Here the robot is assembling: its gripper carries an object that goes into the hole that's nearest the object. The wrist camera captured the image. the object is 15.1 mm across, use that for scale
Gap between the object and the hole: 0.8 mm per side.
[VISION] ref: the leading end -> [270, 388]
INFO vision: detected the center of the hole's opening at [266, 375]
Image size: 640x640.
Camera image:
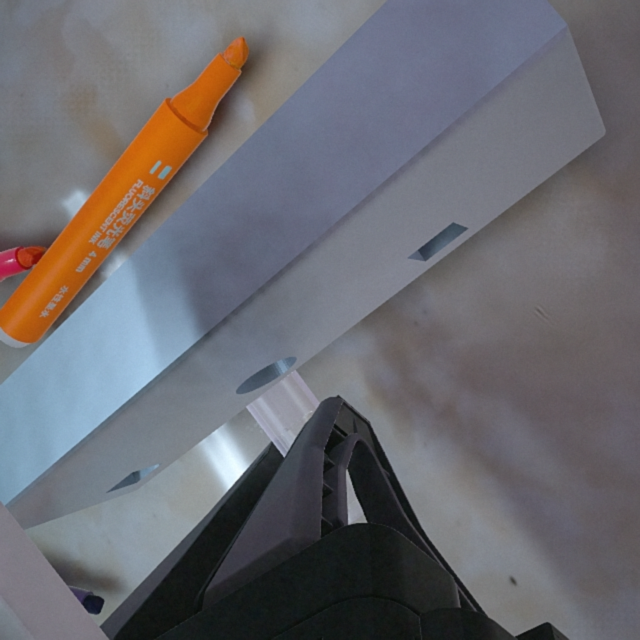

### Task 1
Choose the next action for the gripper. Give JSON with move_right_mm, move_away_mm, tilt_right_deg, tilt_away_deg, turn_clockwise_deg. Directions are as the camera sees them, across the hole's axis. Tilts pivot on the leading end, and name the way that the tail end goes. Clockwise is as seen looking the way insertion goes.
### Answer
{"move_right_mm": 0.7, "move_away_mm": -3.9, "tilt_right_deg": -6, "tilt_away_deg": -12, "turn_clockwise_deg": 0}
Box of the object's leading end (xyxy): [245, 369, 295, 406]
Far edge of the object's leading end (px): [270, 388]
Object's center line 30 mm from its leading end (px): [343, 486]
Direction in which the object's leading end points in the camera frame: [-0.60, -0.80, 0.03]
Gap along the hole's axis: 2 mm
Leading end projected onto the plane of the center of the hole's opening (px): [266, 380]
